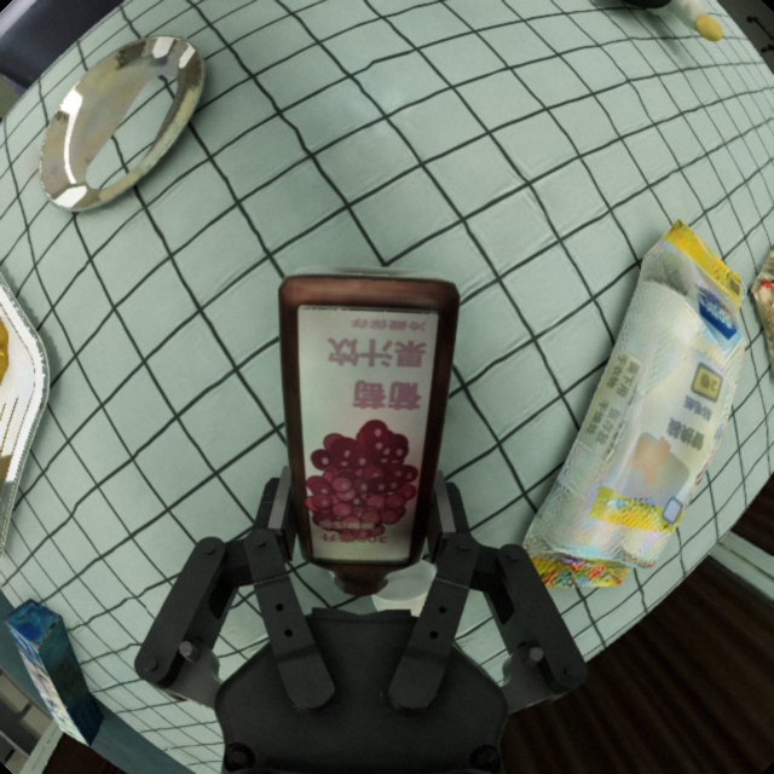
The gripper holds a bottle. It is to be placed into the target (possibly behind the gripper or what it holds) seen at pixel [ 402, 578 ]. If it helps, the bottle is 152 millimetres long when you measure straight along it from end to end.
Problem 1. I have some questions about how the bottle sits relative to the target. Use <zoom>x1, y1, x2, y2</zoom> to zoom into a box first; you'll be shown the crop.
<zoom>270, 450, 530, 710</zoom>
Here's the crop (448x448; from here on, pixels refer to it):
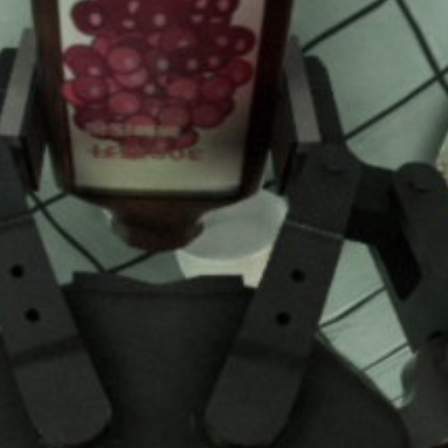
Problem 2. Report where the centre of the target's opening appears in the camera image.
(229, 221)
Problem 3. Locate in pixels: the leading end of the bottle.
(157, 212)
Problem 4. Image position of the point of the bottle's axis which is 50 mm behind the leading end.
(159, 98)
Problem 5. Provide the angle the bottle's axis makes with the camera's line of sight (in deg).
37°
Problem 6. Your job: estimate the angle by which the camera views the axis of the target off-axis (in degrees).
52°
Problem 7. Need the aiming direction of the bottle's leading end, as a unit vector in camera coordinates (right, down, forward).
[-0.05, 0.91, 0.41]
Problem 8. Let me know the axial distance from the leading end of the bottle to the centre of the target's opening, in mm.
6 mm
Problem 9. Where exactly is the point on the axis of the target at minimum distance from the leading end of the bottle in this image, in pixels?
(226, 205)
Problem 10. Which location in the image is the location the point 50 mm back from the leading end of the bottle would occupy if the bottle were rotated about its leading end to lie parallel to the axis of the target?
(120, 72)
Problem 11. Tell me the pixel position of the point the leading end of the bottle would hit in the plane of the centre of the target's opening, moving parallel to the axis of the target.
(161, 227)
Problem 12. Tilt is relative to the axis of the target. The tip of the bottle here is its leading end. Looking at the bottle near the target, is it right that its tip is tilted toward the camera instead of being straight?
No
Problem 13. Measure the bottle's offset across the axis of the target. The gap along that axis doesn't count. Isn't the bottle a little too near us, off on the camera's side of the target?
No
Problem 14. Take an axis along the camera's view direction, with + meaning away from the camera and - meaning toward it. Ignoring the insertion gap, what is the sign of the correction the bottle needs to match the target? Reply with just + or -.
-
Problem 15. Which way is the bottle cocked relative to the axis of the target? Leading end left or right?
left
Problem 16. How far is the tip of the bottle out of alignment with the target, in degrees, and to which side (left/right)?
11 degrees, left
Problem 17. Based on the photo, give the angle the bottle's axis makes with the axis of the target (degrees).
20°
